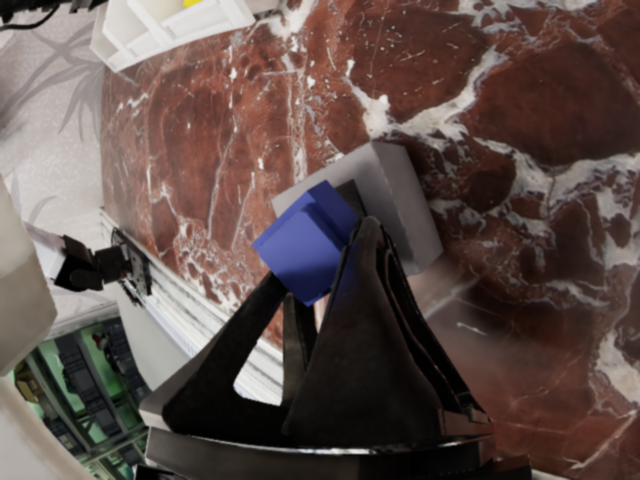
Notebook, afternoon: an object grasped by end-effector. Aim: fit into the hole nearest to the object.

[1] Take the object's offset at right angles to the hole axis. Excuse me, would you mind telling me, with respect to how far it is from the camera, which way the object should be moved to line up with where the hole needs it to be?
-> Farther from the camera
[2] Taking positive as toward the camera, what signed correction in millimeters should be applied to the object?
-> -2.8 mm
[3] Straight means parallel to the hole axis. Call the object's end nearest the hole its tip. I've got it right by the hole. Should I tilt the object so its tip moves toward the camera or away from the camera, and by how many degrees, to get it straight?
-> Tip toward the camera, 14°
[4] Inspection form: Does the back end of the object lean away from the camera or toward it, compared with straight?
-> The back end leans 14° toward the camera.
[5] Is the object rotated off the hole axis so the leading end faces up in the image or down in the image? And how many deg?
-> up, 14 deg
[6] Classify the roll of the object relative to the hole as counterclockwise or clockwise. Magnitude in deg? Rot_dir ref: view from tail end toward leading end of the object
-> counterclockwise, 15 deg
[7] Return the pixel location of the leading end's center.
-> [325, 234]
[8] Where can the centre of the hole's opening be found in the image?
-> [335, 233]
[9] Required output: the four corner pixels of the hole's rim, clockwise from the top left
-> [297, 210], [352, 183], [380, 260], [321, 276]
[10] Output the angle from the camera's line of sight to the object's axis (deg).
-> 29 deg
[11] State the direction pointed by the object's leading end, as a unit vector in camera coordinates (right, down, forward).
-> [0.34, -0.37, 0.86]
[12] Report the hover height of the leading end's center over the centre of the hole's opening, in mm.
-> 10.7 mm
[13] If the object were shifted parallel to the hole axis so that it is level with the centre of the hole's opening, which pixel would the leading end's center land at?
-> [339, 229]
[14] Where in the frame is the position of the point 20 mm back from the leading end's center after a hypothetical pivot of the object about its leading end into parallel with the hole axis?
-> [290, 246]
